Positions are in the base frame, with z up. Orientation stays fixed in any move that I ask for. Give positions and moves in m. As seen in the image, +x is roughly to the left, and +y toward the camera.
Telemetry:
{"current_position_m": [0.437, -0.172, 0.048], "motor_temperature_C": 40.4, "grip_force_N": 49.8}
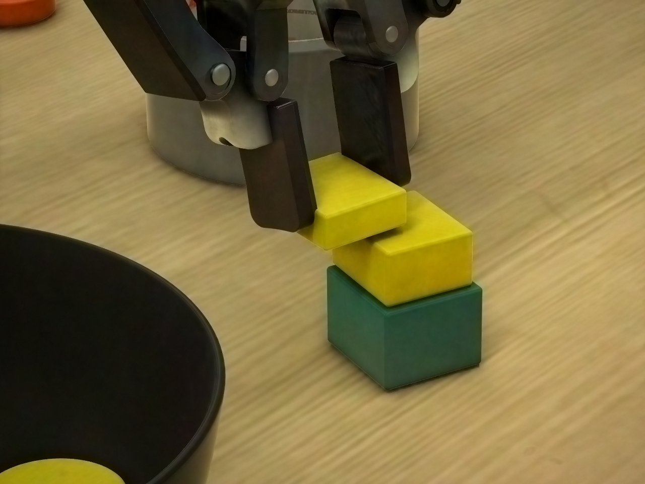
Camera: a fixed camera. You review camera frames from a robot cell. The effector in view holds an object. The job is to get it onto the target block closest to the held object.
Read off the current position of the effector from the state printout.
[0.437, -0.172, 0.048]
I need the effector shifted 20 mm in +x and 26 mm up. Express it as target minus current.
[0.020, 0.000, 0.026]
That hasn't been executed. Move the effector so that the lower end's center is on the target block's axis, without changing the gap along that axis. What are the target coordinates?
[0.418, -0.176, 0.048]
